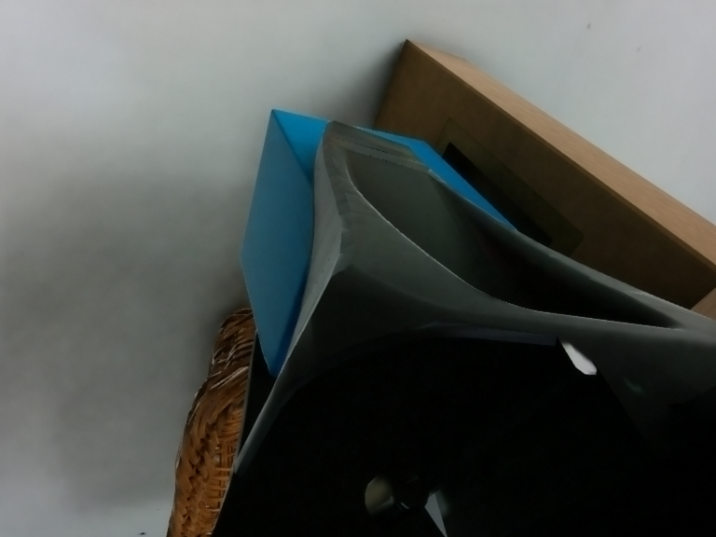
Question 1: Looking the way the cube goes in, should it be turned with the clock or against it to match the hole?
With it
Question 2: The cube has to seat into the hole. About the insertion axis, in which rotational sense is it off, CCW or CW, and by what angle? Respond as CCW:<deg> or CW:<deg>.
CCW:2
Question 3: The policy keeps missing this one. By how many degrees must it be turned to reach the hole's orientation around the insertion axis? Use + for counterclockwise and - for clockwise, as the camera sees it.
-2°
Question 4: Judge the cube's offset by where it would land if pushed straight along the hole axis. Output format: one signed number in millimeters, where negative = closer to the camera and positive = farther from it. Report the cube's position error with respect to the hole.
-4.8
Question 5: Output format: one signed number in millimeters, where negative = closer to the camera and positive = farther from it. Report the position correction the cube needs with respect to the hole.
4.8
